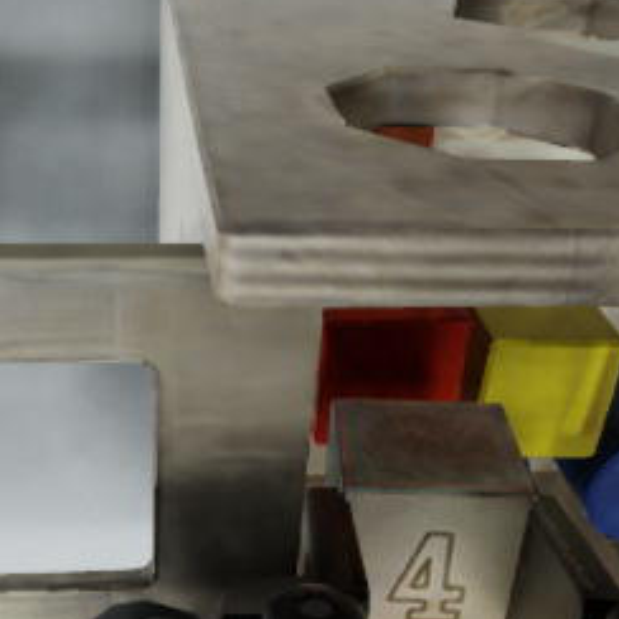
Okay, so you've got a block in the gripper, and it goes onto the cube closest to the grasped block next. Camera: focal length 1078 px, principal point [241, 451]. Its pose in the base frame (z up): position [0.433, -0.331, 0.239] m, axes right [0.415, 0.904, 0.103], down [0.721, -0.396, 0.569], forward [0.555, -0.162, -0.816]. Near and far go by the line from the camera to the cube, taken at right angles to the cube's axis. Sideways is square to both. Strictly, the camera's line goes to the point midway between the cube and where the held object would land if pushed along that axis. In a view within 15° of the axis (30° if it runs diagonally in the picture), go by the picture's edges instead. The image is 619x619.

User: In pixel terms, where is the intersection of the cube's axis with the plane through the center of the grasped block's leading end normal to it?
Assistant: [424, 463]

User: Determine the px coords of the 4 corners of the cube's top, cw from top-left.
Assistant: [323, 321], [473, 317], [453, 442], [314, 448]

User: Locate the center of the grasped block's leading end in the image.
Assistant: [407, 470]

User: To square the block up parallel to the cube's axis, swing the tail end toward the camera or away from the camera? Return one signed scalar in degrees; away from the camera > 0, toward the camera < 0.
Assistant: 5

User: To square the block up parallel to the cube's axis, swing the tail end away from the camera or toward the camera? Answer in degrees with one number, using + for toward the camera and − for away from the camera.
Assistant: -5

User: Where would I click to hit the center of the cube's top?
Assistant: [391, 385]

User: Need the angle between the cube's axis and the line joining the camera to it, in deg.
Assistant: 34°

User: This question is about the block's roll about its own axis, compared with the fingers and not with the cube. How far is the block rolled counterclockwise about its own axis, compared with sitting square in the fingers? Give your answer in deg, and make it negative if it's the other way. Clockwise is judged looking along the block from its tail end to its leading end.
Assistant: 0

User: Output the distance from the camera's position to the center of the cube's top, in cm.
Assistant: 21.4 cm

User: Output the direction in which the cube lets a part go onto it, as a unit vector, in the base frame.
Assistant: [0.00, 0.00, -1.00]

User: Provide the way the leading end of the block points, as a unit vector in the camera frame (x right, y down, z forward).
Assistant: [0.01, -0.54, 0.84]

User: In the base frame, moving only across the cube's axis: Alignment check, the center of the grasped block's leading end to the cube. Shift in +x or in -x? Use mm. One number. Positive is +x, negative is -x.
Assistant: 0.0

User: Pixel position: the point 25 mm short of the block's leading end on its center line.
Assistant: [427, 558]

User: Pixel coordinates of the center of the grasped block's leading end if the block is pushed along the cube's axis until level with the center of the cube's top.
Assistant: [376, 391]

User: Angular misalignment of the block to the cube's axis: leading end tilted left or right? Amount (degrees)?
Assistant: Right, 5°

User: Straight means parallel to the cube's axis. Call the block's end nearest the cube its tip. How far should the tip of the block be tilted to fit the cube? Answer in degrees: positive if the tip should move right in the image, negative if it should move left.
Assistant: -5°

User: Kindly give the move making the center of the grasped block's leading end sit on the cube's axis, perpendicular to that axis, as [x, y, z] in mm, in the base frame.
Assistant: [0.0, 3.1, 0.0]

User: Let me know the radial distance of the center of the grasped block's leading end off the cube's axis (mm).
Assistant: 3.1 mm
